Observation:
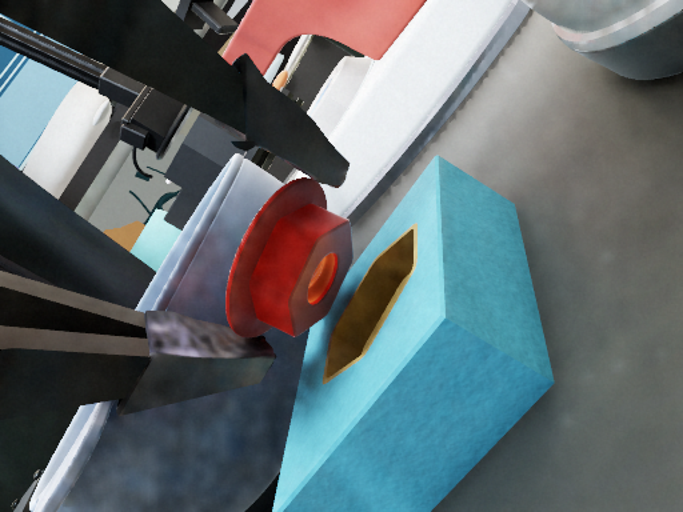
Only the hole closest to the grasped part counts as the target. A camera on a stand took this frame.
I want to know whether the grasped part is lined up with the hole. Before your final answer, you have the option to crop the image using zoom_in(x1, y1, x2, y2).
zoom_in(210, 170, 500, 460)
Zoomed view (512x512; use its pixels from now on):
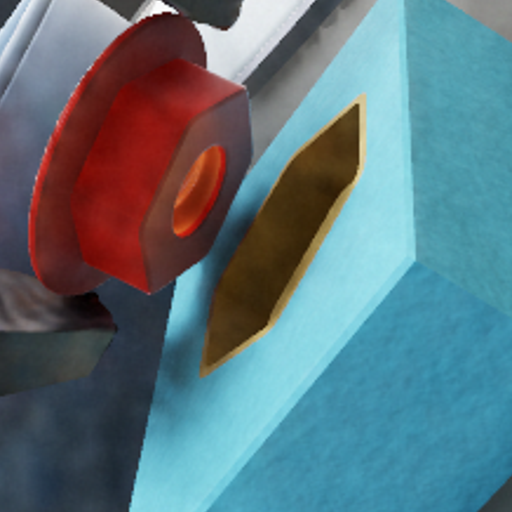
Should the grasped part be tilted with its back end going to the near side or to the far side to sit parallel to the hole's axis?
near side
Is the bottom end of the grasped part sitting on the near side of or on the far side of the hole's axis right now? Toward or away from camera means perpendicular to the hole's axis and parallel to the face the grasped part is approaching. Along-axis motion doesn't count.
far side
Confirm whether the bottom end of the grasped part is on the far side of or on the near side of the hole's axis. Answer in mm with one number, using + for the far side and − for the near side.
+14
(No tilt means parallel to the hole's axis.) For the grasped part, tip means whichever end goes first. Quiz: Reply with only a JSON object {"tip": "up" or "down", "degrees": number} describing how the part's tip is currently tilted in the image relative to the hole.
{"tip": "up", "degrees": 5}
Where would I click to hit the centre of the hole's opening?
[282, 234]
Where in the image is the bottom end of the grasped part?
[201, 191]
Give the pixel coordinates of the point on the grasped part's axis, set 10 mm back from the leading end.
[131, 159]
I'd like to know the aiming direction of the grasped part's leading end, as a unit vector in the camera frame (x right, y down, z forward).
[0.85, 0.38, -0.36]
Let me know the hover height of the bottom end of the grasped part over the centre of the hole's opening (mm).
8
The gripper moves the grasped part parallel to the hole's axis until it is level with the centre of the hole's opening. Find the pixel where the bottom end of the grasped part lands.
[255, 223]
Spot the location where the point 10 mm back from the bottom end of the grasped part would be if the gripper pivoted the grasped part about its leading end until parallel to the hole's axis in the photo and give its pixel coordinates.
[129, 149]
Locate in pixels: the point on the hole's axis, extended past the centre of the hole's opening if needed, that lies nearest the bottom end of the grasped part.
[224, 200]
